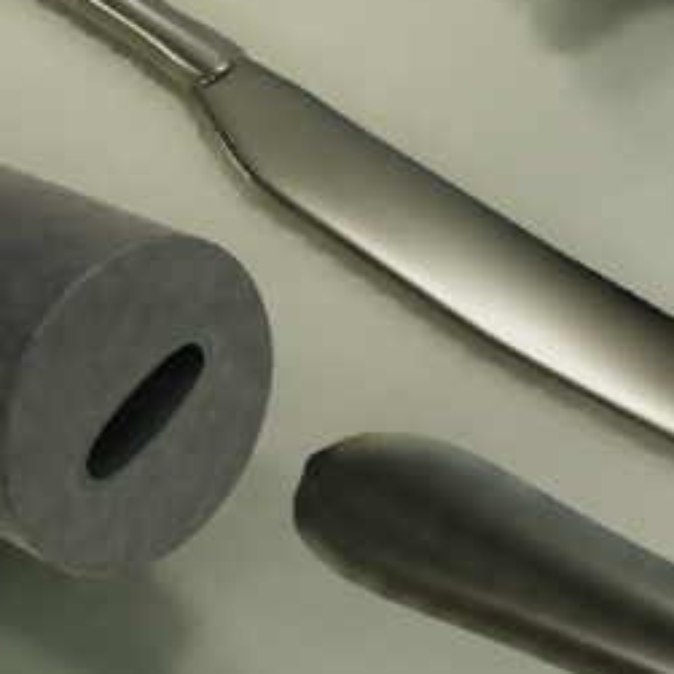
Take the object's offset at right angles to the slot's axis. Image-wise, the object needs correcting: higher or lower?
Lower
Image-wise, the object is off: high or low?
High
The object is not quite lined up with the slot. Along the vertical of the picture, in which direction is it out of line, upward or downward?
Upward
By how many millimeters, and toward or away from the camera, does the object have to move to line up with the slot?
4.3 mm away from the camera.
